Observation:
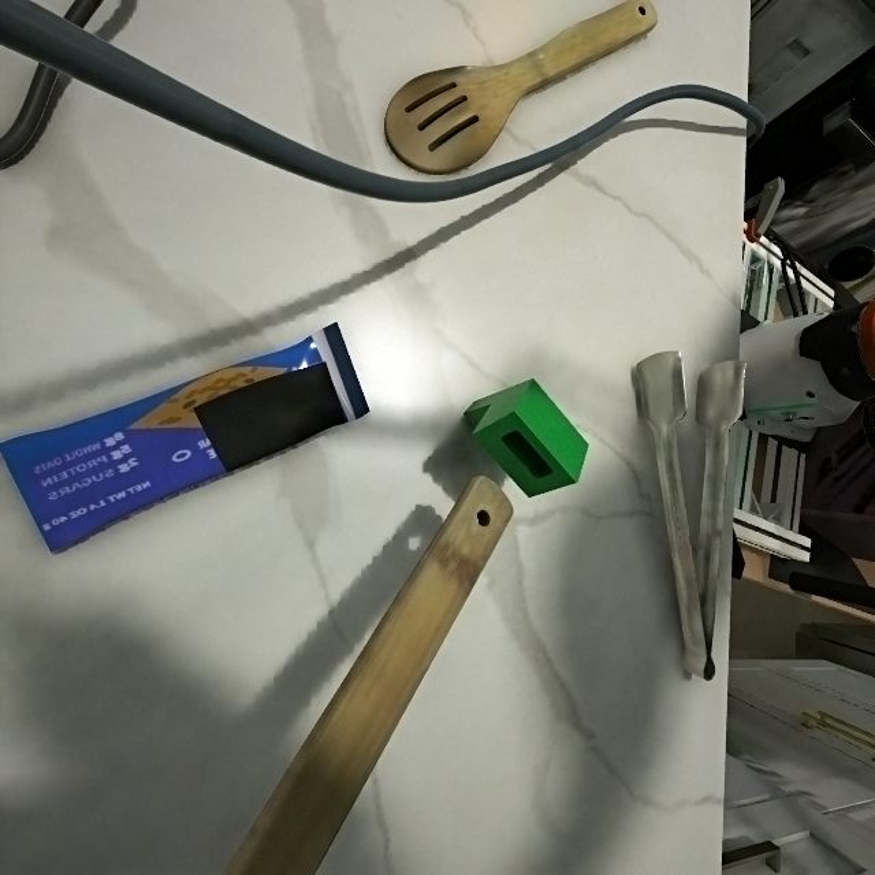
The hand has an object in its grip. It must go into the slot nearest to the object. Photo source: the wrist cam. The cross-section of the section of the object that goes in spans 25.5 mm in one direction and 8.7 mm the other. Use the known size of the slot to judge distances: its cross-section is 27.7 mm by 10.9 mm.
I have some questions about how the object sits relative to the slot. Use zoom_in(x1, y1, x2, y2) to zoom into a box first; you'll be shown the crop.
zoom_in(310, 390, 620, 700)
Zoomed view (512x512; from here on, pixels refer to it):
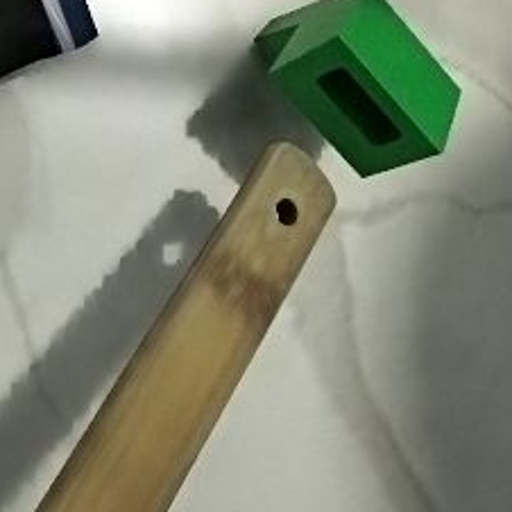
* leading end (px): (306, 163)
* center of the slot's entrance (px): (358, 108)
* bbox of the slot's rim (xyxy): [313, 65, 405, 148]
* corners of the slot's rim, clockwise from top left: (313, 79), (342, 65), (405, 137), (374, 148)
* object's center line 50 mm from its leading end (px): (219, 309)
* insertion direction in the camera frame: [0.45, -0.60, 0.66]
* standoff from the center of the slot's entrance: 10.8 mm
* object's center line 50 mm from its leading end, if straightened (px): (233, 308)
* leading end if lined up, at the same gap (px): (347, 133)
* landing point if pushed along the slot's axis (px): (319, 138)
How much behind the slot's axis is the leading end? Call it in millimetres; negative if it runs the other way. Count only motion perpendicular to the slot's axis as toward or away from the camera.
18.5
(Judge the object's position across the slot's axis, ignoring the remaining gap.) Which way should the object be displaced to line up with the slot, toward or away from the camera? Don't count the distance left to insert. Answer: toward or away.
toward
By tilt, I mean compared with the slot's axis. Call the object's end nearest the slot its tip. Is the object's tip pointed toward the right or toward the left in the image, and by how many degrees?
Toward the right, 3.5°
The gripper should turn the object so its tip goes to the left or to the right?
So the tip goes to the left.
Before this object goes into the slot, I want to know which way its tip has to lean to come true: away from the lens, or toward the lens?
Away from the lens
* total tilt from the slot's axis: 6.4°
